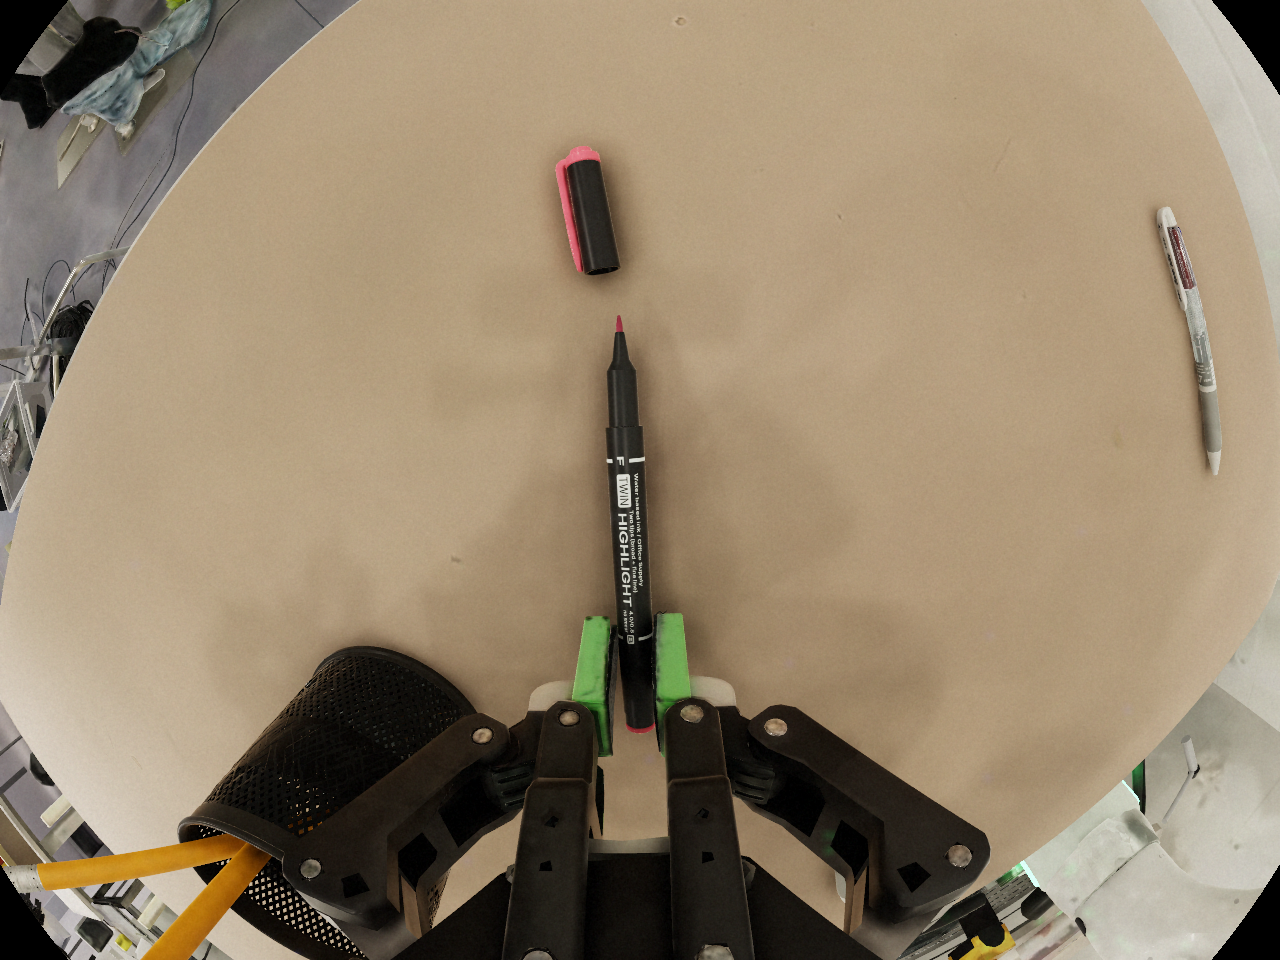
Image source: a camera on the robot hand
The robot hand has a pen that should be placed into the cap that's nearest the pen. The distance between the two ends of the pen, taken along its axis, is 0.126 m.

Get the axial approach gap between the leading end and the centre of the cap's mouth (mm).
13.8
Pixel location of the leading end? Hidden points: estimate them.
(618, 314)
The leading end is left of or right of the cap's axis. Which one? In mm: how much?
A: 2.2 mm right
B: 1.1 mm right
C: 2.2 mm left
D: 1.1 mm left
A
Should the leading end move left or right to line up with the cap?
Left
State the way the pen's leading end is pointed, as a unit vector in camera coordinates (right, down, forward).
[-0.05, -0.99, -0.12]
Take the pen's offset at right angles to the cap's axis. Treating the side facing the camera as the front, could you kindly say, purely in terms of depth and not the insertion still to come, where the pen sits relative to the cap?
In front of it
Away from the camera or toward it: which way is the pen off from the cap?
toward
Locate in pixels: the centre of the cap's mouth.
(602, 270)
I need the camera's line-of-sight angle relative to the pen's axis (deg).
78
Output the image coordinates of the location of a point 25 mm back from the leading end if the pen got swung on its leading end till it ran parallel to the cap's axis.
(634, 402)
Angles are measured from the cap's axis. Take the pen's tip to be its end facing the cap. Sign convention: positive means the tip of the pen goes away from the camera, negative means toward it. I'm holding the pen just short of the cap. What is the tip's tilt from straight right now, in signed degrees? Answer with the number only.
6
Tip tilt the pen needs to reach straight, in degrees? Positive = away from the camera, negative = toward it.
-6°
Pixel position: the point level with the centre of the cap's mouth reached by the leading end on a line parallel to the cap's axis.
(610, 267)
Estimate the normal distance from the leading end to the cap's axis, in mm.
3.8
